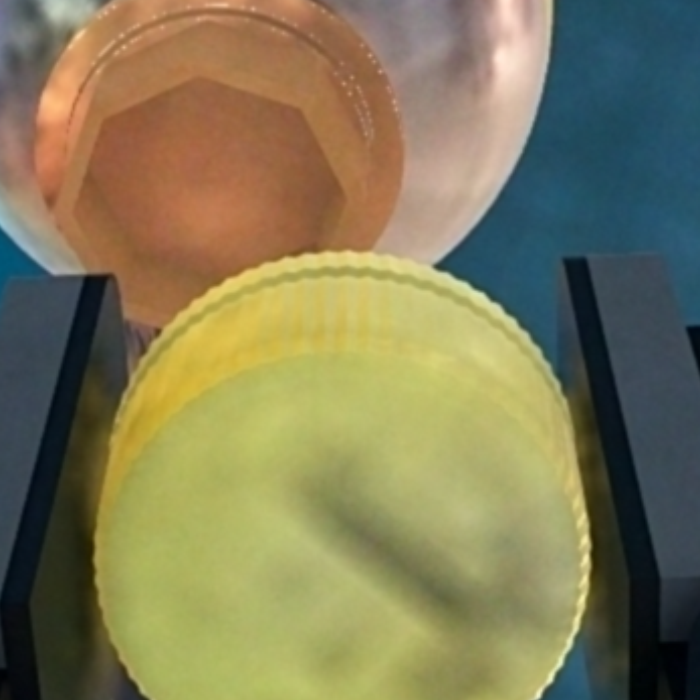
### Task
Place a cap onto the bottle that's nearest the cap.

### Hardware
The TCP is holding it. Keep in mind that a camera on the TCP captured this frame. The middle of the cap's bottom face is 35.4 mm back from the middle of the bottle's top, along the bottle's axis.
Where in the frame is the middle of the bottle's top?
(209, 205)
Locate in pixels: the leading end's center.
(344, 468)
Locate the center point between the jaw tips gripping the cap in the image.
(344, 435)
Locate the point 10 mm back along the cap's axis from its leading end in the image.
(340, 542)
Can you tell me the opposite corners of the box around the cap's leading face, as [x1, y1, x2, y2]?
[110, 249, 577, 676]
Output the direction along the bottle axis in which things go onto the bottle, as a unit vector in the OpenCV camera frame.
[-0.02, -0.30, 0.95]
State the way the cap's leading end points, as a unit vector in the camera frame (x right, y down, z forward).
[-0.02, -0.25, 0.97]
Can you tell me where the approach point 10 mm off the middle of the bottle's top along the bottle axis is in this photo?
(198, 255)
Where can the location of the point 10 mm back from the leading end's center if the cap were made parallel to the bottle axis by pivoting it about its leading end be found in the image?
(341, 550)
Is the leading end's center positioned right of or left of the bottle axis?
Right
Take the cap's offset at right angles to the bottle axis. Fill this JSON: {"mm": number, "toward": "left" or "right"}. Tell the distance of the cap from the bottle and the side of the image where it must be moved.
{"mm": 12, "toward": "left"}
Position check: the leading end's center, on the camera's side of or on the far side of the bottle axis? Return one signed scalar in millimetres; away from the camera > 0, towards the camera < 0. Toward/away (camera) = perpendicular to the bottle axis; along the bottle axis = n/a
2
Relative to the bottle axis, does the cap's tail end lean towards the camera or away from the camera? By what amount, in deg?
Towards, 3°
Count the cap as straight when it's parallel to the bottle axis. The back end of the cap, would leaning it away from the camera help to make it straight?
Yes
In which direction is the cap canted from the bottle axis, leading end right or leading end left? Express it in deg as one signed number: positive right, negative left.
0
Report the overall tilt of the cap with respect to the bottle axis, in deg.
3°
